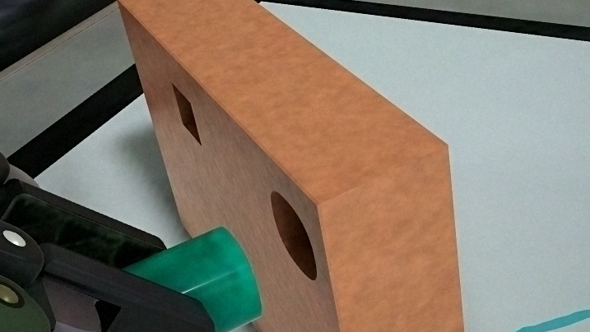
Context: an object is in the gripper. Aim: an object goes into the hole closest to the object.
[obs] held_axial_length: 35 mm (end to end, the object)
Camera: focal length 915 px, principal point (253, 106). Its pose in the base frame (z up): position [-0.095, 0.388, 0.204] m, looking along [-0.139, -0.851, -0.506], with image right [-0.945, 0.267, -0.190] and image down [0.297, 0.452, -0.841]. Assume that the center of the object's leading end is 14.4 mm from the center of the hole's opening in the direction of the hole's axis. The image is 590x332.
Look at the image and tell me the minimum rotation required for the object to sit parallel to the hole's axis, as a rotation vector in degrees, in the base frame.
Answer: [0, 1, 0]
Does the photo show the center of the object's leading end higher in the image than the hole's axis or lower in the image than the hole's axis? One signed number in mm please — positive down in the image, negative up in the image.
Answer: 2.0
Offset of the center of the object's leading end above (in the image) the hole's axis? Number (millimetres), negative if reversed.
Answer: -2.0
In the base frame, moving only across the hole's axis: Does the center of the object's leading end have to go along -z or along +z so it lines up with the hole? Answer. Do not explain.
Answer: -z
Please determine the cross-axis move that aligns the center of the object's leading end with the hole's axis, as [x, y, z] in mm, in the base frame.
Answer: [1.0, -5.6, -2.2]
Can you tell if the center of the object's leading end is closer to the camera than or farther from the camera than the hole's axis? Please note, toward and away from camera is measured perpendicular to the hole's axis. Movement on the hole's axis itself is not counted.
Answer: closer
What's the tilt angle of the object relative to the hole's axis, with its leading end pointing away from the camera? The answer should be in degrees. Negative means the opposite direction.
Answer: 1
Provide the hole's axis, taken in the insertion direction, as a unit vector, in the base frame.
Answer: [-0.99, -0.17, 0.00]
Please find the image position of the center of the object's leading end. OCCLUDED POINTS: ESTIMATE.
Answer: (241, 270)
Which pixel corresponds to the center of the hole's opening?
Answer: (293, 235)
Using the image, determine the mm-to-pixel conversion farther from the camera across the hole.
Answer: 1.3
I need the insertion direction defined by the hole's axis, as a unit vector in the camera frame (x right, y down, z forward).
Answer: [0.89, -0.37, 0.28]
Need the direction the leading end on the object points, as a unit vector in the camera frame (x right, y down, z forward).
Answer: [0.89, -0.35, 0.29]
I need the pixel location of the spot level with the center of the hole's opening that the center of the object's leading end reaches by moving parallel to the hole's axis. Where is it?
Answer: (304, 241)
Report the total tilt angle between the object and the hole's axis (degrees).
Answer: 1 deg
